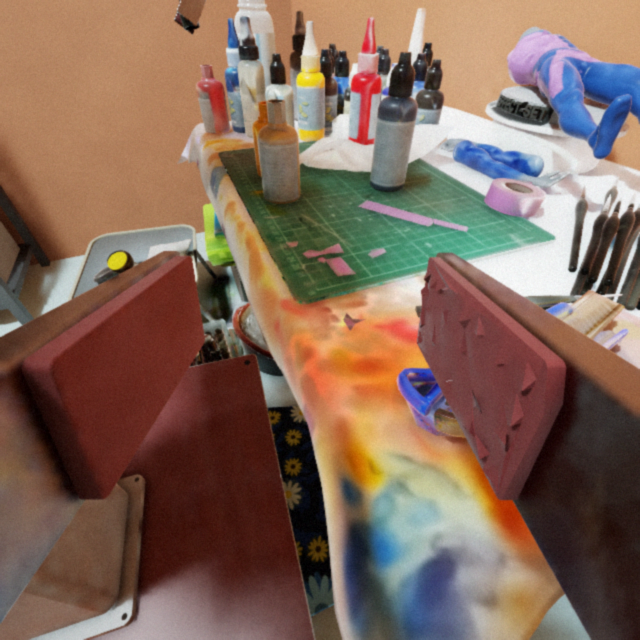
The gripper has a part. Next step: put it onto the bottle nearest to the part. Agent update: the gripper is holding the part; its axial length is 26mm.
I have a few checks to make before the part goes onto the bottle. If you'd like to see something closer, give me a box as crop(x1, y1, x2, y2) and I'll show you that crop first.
crop(140, 0, 240, 100)
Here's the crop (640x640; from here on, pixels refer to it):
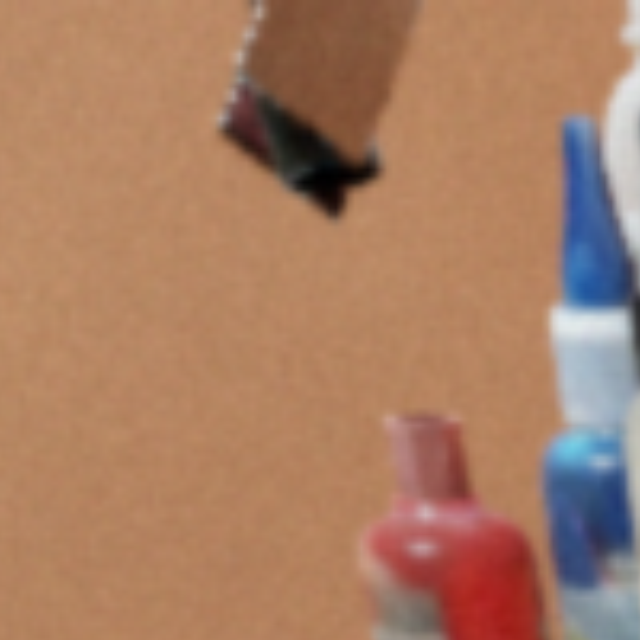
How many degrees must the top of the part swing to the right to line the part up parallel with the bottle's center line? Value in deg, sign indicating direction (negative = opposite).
+8
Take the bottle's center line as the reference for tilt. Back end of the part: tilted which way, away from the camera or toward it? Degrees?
Away from the camera, 17°
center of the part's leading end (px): [333, 177]
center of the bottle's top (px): [422, 420]
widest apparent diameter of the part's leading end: 103 px
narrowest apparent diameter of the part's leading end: 32 px
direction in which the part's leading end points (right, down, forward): [0.20, 0.85, 0.49]
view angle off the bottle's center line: 83°
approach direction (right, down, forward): [-0.01, 0.72, 0.69]
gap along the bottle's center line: 36.1 mm
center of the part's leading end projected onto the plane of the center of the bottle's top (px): [379, 418]
